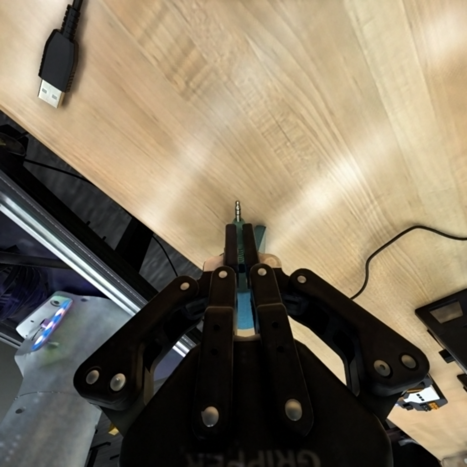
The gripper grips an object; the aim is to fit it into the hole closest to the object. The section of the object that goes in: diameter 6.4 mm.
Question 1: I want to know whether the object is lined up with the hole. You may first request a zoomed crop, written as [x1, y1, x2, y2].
[190, 200, 290, 300]
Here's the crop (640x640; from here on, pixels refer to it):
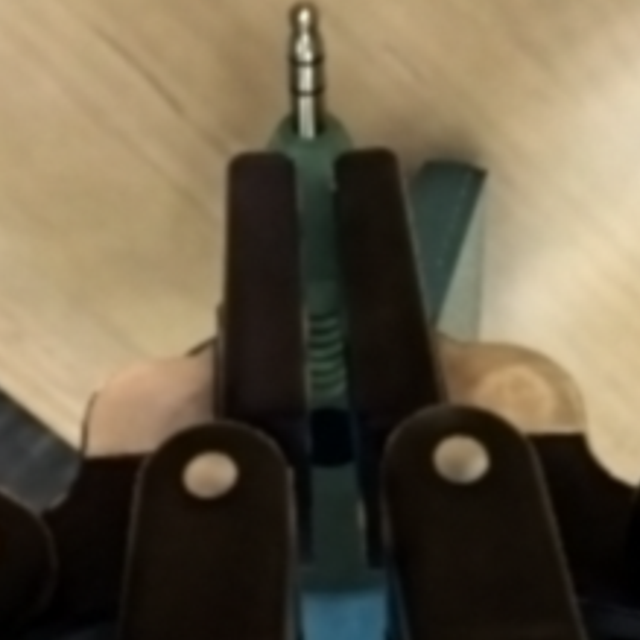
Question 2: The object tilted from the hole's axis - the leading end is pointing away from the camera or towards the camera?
away
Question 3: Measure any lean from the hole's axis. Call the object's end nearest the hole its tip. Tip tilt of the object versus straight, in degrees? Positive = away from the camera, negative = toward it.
+5°
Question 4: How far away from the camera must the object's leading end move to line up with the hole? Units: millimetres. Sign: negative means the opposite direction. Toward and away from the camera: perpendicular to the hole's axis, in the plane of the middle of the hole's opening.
0
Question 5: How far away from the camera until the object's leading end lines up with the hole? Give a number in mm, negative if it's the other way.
0
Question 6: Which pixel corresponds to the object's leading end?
(321, 380)
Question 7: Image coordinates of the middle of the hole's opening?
(327, 436)
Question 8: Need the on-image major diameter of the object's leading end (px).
50 px
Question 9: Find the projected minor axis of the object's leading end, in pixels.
37 px
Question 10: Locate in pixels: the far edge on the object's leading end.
(321, 362)
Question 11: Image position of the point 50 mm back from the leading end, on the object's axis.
(303, 10)
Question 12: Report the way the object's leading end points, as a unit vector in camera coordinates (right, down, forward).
[0.05, 0.75, 0.66]
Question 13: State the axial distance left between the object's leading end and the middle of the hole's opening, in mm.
9 mm
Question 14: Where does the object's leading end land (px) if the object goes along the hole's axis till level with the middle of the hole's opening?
(323, 435)
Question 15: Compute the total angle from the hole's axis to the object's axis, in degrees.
5°
